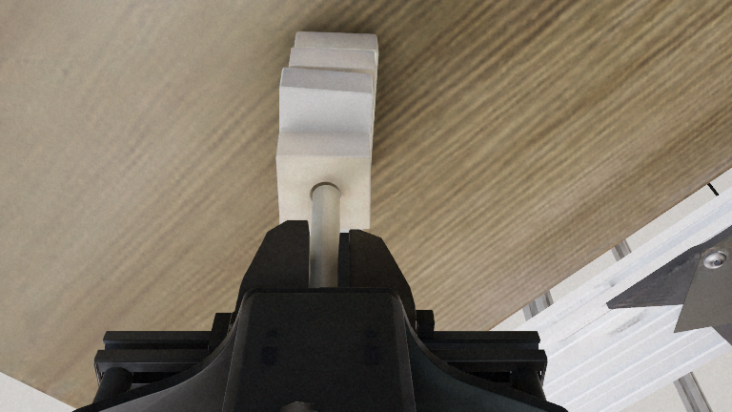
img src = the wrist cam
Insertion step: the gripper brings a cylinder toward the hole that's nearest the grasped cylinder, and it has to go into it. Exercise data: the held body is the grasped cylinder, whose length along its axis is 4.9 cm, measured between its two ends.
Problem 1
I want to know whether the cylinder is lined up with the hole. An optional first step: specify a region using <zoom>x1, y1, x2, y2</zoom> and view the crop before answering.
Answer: <zoom>260, 150, 380, 270</zoom>
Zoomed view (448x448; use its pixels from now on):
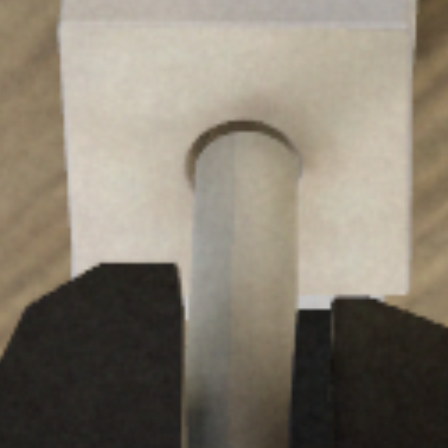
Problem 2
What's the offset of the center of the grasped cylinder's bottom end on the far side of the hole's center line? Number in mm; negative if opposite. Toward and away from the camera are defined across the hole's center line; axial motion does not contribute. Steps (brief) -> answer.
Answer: Leading end at (246, 172), hole at (242, 168)
Gap along the axis ≈ 2.8 mm
Pushed straight in, it lands at (247, 153)
Its miss has a component of 15.1 px nearer to the camera
Scale that way ≈ 9.43 px/mm
Offset = 15.1 / 9.43 = 1.6 mm
Final answer: -1.6
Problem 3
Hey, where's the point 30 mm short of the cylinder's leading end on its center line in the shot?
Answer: (241, 402)
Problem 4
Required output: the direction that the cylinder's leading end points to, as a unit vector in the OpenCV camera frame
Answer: [-0.03, -0.60, 0.80]
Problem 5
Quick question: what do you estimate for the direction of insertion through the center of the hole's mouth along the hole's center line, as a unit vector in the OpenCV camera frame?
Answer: [-0.03, -0.60, 0.80]
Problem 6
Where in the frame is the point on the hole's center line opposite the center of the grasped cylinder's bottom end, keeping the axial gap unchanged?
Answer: (242, 187)
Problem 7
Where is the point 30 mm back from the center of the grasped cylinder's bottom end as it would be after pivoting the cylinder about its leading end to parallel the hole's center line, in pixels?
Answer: (239, 402)
